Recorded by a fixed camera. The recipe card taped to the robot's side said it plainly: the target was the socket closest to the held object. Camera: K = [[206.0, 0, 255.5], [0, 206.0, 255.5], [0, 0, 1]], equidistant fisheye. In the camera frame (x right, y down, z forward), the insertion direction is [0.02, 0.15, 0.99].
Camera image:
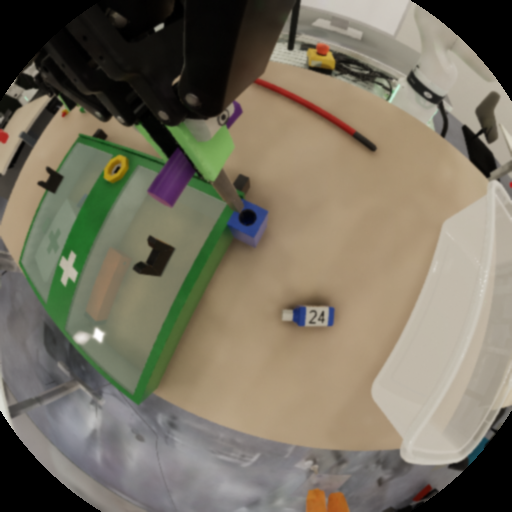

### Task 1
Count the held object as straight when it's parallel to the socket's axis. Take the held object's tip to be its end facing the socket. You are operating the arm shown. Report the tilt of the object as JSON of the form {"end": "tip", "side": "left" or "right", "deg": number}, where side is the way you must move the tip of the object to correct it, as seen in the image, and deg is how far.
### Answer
{"end": "tip", "side": "left", "deg": 10}
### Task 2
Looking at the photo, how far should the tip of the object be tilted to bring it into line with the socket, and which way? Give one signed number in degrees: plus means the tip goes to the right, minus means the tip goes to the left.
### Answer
-10°
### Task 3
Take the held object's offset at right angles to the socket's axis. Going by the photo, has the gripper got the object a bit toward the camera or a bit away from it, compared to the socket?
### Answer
A bit away from the camera, 2.1 mm.
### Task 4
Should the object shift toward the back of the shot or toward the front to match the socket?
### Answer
Toward the front
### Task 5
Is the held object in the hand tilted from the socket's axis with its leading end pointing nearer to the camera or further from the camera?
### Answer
nearer
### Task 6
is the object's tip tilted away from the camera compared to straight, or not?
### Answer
no
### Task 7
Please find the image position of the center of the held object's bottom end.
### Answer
(238, 209)
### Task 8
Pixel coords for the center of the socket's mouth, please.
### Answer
(247, 217)
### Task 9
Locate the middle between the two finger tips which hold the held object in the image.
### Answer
(202, 158)
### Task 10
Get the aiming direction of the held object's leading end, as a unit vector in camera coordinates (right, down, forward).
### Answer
[0.22, 0.25, 0.94]
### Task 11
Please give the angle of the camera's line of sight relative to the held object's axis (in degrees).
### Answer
33
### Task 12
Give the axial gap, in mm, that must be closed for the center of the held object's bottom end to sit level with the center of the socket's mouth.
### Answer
Can't tell exactly from this far: roughly 2 to 21 mm. A closer look would help.
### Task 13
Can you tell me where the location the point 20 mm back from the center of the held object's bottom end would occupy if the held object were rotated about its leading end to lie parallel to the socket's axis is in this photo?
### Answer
(236, 199)
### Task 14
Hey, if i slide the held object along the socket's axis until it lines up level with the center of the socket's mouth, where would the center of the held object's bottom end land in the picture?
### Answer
(241, 216)
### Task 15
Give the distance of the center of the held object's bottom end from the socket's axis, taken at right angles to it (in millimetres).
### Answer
5.9
